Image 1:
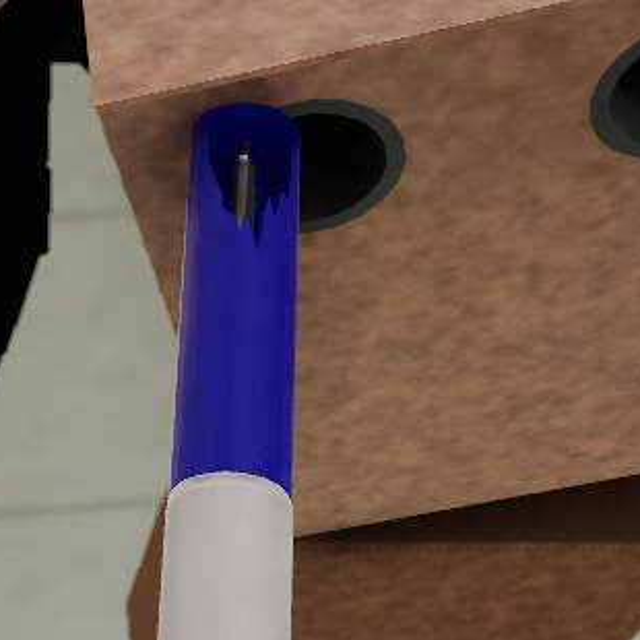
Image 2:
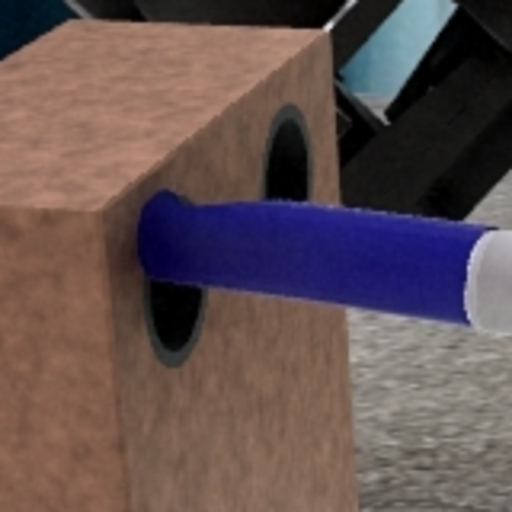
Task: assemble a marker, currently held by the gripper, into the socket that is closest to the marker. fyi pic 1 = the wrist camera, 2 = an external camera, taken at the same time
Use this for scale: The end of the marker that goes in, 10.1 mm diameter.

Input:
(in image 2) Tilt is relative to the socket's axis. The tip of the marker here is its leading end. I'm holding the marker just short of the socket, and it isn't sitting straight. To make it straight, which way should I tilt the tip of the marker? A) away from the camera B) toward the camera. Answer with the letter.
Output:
B
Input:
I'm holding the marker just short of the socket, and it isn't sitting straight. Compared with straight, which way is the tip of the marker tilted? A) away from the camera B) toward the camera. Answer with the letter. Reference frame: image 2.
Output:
A
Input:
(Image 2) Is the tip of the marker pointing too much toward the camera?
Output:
No
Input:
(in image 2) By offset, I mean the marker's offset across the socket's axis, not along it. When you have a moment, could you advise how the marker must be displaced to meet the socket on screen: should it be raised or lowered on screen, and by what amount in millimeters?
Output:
Lowered, 5 mm
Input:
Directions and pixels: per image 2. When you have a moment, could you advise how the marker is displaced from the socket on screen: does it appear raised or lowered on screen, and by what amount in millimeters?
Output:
Raised, 5 mm
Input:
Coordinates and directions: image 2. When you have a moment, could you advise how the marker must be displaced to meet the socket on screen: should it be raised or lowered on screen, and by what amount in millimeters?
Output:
Lowered, 5 mm
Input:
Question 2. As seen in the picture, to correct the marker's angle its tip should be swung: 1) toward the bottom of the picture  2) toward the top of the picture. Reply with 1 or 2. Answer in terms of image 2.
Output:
1
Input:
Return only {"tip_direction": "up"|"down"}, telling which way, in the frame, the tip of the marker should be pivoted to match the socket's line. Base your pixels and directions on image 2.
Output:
{"tip_direction": "down"}
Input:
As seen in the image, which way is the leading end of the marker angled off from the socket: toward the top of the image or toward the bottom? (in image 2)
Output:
top
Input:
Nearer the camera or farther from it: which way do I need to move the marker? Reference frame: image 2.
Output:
Farther from it.
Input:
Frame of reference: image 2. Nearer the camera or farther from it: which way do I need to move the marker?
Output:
Farther from it.
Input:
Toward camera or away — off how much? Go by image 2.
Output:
7 mm toward the camera.
